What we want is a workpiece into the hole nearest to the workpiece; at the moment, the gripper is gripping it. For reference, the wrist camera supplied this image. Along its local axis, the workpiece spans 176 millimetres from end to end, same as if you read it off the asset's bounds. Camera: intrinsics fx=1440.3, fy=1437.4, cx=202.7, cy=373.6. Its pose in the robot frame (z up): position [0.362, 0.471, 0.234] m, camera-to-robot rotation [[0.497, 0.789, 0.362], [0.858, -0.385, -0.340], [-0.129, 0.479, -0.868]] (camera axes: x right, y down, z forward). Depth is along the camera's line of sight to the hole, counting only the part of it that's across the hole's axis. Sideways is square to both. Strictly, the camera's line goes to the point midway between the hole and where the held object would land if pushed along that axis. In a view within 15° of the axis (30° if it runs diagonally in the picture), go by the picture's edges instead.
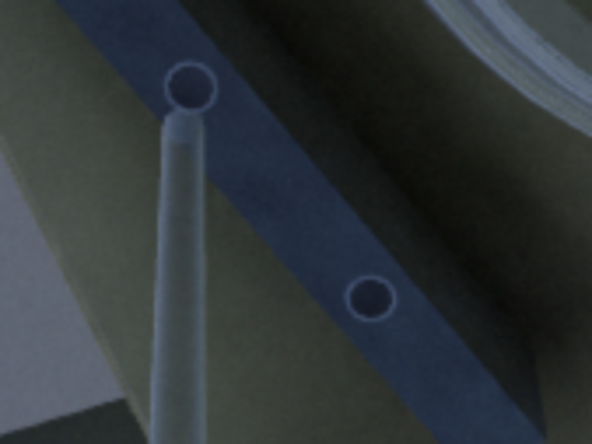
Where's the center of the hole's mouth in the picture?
(191, 87)

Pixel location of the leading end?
(183, 126)

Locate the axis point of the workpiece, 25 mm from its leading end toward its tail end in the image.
(181, 217)

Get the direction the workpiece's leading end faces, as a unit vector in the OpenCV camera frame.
[0.00, -0.62, 0.78]

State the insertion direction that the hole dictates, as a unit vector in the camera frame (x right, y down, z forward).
[0.13, -0.48, 0.87]

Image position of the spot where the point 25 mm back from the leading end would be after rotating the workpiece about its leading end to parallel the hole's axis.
(156, 188)

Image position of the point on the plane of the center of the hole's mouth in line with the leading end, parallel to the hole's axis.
(187, 117)

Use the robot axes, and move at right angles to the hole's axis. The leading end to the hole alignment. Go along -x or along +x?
-x

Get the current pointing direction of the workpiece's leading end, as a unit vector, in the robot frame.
[-0.21, -0.03, -0.98]

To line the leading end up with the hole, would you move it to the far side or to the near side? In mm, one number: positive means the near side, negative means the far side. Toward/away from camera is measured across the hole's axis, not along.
4.5

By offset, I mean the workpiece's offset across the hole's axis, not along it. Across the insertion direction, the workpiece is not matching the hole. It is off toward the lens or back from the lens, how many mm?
Back from the lens, 4.5 mm.

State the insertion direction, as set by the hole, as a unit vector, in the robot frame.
[0.00, 0.00, -1.00]

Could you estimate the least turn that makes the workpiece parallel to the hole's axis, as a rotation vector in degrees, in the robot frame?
[2, -12, 0]

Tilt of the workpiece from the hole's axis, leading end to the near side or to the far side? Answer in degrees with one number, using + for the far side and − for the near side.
-6

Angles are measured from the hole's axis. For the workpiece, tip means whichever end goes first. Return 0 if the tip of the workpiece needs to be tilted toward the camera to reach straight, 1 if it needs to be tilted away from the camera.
1
